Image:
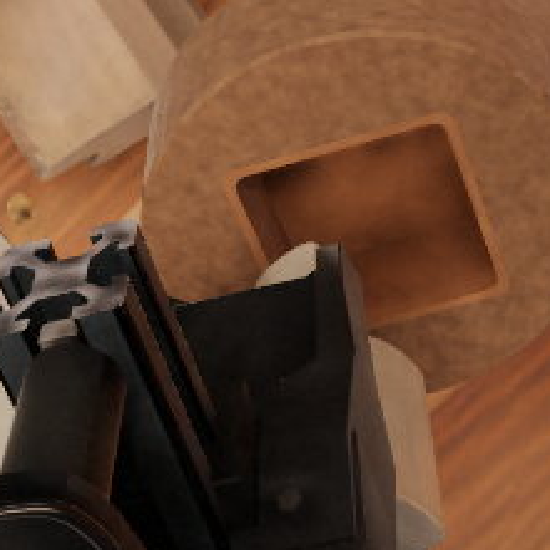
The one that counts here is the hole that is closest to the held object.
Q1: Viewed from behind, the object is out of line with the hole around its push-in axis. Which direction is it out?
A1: Counterclockwise
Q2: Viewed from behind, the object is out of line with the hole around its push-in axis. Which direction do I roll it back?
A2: Clockwise
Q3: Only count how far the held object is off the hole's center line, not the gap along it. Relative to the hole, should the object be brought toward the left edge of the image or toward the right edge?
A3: It should be brought toward the right edge.
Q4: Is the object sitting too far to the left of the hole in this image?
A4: Yes
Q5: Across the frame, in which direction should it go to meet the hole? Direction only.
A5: right
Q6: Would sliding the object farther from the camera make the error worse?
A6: Yes
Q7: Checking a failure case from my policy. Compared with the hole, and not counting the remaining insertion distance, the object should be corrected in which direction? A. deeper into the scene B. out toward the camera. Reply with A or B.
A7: B
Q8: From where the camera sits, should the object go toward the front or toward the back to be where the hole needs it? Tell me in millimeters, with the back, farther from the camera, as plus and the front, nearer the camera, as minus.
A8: -7.0 mm
